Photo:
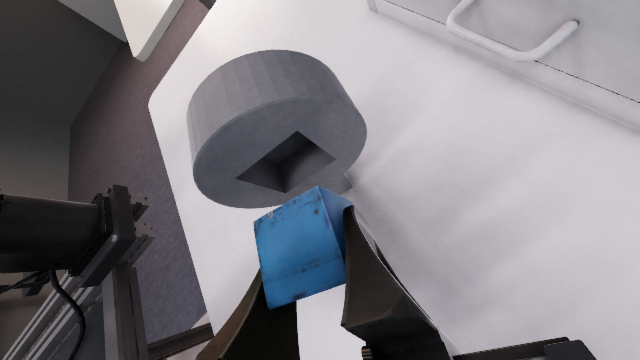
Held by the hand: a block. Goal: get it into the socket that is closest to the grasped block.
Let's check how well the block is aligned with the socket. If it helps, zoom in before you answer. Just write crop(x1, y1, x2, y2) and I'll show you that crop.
crop(150, 90, 420, 360)
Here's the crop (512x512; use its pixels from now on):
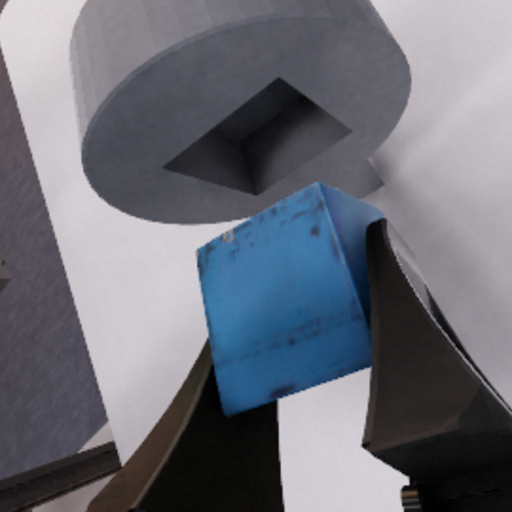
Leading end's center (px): (296, 227)
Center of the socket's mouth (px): (265, 148)
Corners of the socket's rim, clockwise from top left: (161, 168), (279, 76), (353, 131), (257, 196)
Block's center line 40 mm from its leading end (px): (330, 344)
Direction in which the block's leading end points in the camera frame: [-0.30, -0.85, 0.44]
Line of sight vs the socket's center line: 58°
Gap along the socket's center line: 30 mm
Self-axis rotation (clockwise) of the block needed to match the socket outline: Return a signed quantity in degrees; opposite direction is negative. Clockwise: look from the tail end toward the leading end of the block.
0
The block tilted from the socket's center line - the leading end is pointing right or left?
Right
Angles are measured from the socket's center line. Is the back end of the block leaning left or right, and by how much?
Left, 4°
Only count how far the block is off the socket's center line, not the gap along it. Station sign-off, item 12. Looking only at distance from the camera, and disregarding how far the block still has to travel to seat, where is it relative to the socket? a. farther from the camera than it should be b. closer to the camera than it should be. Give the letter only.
a
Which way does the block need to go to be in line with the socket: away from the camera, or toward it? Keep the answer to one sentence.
It needs to go toward the camera.
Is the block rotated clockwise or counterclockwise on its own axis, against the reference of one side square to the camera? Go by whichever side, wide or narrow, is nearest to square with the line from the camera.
Counterclockwise
